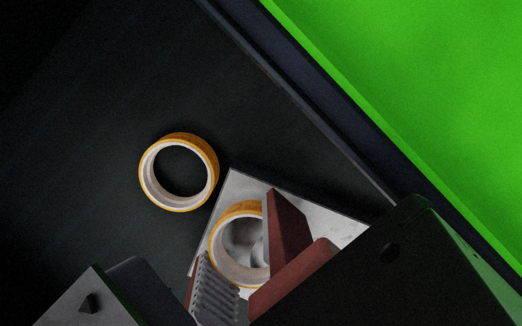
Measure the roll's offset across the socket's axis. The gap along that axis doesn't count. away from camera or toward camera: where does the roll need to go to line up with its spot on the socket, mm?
away from camera, 13.1 mm

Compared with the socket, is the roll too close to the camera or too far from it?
Too close

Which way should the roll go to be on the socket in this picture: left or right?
right

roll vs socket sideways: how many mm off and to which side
16.8 mm, left
